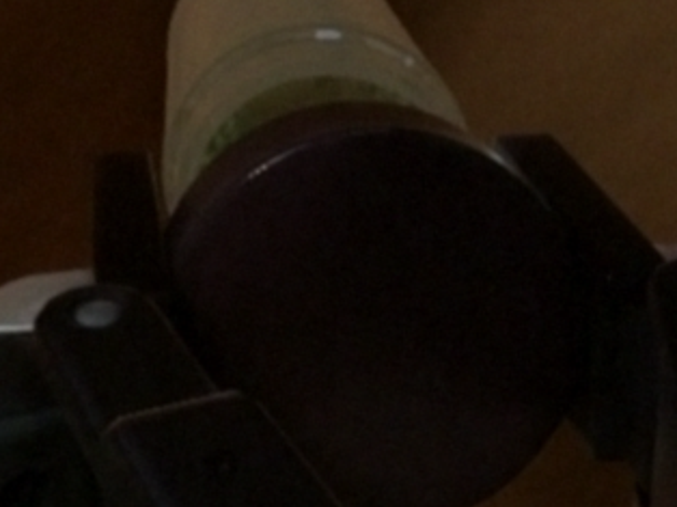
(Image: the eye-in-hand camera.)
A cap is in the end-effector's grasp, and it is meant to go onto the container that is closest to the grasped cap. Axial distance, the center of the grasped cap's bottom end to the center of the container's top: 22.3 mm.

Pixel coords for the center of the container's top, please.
(326, 206)
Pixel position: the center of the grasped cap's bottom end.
(351, 294)
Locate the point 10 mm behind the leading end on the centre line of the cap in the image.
(370, 330)
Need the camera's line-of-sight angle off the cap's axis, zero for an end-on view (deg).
24 degrees
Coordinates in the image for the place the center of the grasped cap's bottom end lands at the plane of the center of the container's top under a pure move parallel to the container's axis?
(331, 220)
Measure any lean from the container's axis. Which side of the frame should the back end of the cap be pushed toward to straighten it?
Left
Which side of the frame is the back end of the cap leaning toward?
Right
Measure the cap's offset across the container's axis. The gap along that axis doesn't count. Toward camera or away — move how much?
2.0 mm toward the camera.
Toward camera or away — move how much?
2.0 mm toward the camera.
